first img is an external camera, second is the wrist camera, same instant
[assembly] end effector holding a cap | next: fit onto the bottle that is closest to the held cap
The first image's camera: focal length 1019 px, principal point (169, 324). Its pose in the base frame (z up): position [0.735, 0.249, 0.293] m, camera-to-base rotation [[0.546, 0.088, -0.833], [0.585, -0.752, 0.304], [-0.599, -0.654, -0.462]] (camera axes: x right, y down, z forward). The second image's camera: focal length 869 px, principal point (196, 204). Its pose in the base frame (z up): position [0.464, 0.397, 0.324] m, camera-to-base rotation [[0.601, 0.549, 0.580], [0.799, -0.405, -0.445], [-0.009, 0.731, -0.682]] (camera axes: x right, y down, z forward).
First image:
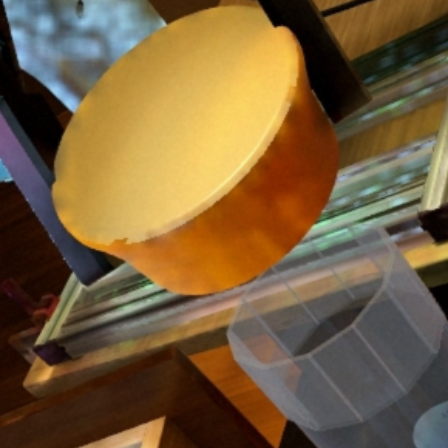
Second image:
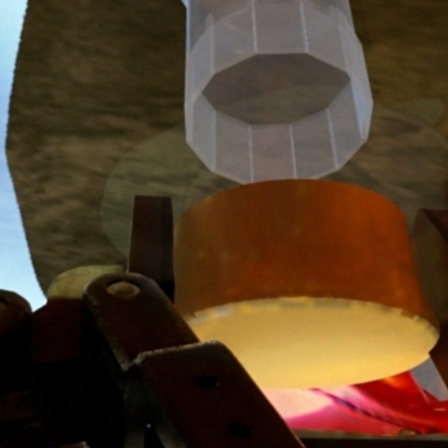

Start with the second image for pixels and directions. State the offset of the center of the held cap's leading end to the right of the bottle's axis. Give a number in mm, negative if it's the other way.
0.4
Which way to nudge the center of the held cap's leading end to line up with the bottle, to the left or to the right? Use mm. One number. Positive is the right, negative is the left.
-0.4
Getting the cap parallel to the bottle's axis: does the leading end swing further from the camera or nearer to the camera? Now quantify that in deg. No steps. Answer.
15° further
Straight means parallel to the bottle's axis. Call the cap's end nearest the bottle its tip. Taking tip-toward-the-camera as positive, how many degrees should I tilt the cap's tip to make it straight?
-15 degrees
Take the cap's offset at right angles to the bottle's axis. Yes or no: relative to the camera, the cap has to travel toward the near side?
Yes
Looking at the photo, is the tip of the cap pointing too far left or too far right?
It's pointing too far right.
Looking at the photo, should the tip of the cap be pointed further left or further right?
It should be pointed further left.
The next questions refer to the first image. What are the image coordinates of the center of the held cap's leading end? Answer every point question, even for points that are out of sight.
(232, 194)
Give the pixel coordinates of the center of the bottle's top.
(308, 291)
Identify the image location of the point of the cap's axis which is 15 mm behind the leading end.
(189, 146)
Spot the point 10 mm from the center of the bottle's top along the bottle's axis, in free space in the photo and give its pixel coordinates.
(281, 258)
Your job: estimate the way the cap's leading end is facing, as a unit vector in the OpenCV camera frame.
[0.56, 0.49, 0.67]
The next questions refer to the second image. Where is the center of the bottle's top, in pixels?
(278, 121)
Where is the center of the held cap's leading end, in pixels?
(289, 234)
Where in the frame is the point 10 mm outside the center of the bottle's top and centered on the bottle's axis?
(280, 153)
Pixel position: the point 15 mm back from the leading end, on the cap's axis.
(292, 306)
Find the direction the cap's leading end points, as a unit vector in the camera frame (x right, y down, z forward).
[0.01, -0.88, 0.47]
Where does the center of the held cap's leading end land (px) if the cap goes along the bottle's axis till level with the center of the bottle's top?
(281, 133)
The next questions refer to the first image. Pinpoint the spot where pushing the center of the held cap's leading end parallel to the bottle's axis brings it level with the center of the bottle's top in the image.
(314, 297)
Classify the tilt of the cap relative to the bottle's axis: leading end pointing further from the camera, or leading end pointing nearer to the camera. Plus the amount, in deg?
15° further
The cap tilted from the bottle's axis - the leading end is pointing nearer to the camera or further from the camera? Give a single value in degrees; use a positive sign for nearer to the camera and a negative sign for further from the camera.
-15
